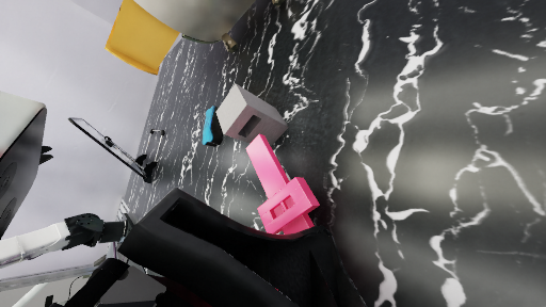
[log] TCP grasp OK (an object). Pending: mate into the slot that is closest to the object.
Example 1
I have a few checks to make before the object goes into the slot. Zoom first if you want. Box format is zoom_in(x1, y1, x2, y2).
zoom_in(190, 70, 340, 220)
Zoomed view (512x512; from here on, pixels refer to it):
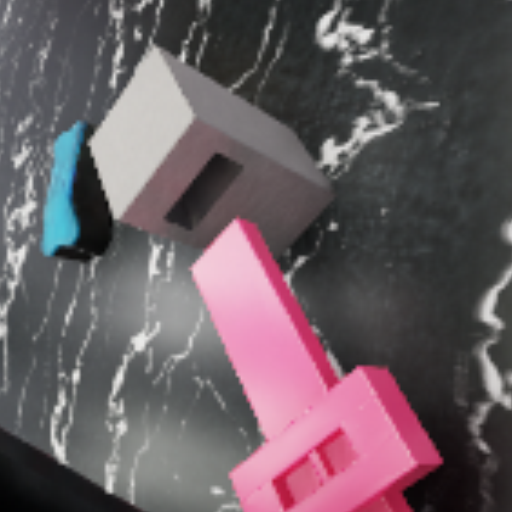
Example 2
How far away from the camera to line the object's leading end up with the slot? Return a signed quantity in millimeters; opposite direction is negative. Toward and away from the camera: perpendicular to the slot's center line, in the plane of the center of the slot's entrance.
-9.4
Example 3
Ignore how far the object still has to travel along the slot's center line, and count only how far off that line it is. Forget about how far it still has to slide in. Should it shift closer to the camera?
Yes
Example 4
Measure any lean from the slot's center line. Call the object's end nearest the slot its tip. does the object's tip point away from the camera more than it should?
no
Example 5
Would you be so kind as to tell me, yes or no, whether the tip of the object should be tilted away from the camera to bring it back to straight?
Yes
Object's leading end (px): [221, 245]
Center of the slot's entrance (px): [203, 193]
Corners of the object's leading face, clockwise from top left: [236, 216], [254, 222], [208, 273], [189, 268]
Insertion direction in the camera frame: [-0.39, -0.71, 0.58]
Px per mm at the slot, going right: 3.1
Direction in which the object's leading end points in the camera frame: [-0.41, -0.76, 0.50]
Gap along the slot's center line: 15.4 mm
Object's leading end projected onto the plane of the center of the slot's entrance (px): [206, 214]
